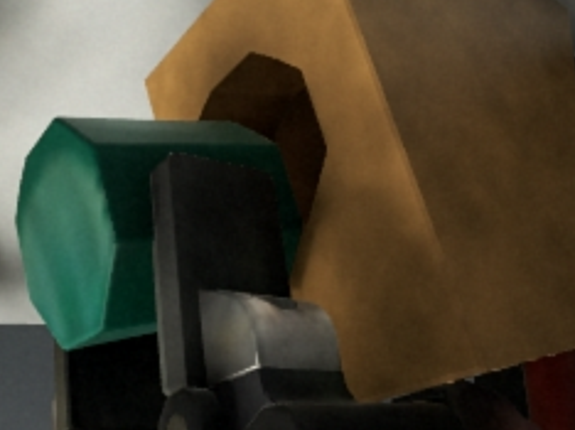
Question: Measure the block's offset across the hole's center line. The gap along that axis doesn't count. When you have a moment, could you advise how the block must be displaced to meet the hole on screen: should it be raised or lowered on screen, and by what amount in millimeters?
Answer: Raised, 14 mm
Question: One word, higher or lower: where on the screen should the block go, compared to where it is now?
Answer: higher
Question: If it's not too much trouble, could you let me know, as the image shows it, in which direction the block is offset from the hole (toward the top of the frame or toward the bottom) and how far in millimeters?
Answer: Toward the bottom of the frame, 14 mm
